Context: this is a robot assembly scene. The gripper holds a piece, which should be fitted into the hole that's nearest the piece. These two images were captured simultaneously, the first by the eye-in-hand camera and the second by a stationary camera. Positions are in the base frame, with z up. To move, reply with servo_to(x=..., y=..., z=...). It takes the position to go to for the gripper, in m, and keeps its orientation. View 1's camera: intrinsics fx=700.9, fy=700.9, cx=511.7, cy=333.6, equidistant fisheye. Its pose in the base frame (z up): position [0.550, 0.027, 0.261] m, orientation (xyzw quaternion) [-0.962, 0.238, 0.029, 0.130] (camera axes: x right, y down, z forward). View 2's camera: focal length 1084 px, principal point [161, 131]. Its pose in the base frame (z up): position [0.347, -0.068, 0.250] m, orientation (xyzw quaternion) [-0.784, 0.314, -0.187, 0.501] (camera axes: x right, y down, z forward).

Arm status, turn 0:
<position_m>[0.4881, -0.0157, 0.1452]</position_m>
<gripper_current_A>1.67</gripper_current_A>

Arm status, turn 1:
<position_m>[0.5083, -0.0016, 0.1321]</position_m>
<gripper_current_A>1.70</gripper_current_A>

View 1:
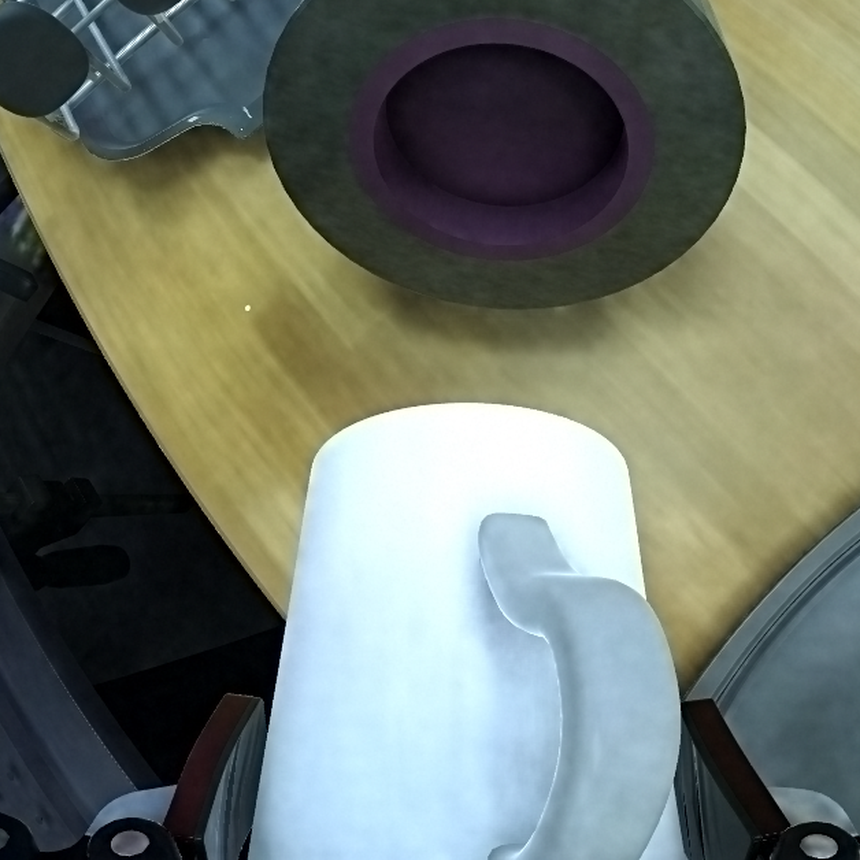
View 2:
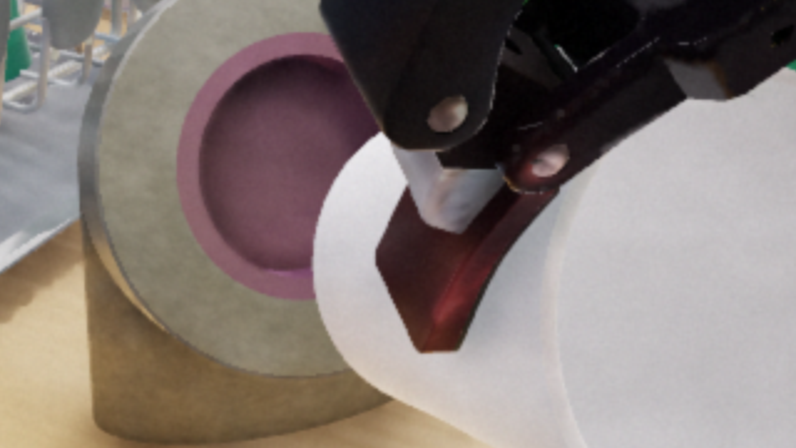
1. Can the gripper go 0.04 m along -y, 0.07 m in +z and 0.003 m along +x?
servo_to(x=0.5113, y=-0.0416, z=0.2021)

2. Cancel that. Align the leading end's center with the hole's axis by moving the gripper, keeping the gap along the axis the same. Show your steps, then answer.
Now at [0.5083, -0.0016, 0.1321]
Move by [0.0050, 0.0053, 0.0158]
x: 0.5083 + 0.0050 = 0.5133
y: -0.0016 + 0.0053 = 0.0037
z: 0.1321 + 0.0158 = 0.1479
=> servo_to(x=0.5133, y=0.0037, z=0.1479)

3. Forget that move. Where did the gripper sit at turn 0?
[0.4881, -0.0157, 0.1452]
